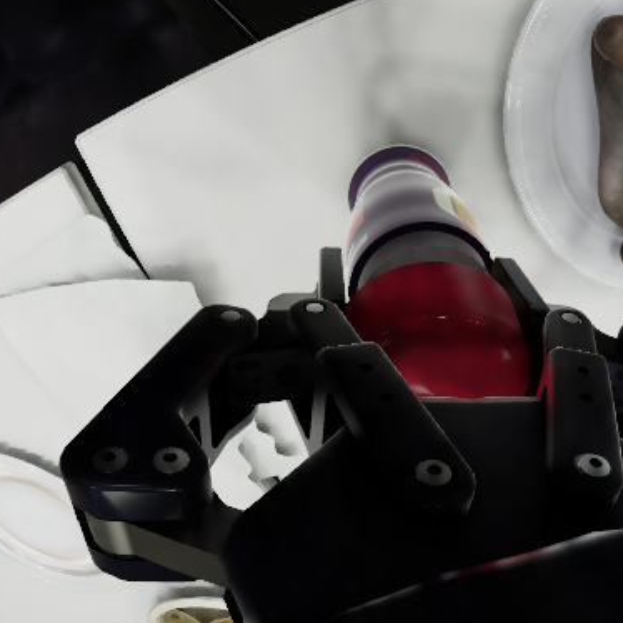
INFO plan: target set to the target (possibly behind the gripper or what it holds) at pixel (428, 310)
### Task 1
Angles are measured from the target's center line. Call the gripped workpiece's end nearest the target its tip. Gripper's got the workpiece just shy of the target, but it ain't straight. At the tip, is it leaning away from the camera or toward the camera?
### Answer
Toward

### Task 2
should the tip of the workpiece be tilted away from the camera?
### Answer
yes

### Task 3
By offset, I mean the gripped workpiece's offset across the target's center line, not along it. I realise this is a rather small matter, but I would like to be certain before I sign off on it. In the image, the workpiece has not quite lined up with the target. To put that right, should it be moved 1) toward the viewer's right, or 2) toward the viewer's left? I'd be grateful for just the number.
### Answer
1
